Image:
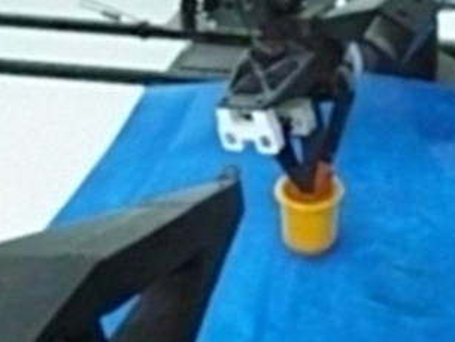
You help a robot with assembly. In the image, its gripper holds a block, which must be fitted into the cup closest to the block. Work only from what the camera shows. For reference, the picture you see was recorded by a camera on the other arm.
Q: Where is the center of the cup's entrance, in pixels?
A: (309,188)

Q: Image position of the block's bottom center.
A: (312,191)

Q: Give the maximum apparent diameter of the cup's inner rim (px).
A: 56 px

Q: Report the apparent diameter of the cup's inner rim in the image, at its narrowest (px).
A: 33 px

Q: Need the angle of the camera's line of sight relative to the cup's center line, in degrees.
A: 53.4 degrees

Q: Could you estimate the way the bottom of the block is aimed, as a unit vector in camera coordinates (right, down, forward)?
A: [-0.12, 0.79, 0.60]

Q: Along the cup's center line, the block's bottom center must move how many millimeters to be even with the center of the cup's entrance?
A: 1 mm

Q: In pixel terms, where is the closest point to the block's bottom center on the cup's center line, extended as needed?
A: (309,187)

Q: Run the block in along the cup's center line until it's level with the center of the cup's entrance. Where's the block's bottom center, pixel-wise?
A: (312,192)

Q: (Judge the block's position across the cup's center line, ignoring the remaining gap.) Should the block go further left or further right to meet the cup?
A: left

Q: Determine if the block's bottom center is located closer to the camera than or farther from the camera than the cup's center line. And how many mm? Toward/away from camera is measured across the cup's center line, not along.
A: Can't tell exactly from this view: probably between 9 mm closer and 1 mm farther. I'd look again from closer, or from another side.

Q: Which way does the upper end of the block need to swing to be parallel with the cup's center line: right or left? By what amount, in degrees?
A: Left, 3.7 degrees
